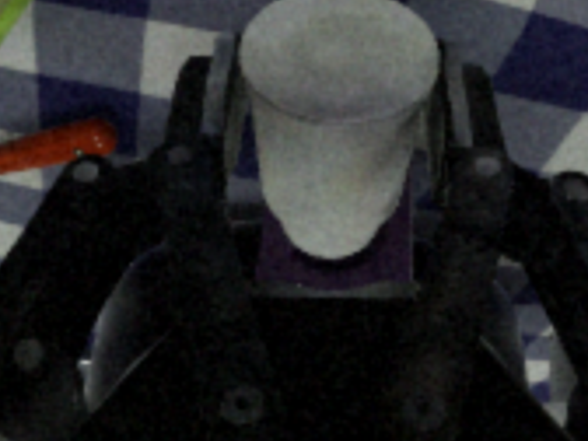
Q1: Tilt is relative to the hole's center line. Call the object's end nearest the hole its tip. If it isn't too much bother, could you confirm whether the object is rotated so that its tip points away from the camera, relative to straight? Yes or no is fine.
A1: Yes
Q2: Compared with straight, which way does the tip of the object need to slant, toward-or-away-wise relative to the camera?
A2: Toward the camera
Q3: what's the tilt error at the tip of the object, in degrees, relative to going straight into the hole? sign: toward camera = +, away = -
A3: -2°
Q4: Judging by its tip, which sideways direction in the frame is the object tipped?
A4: Left
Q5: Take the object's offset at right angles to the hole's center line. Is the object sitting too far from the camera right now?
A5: No
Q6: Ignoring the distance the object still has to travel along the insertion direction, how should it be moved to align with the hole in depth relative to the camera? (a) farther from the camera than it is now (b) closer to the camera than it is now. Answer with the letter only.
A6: a
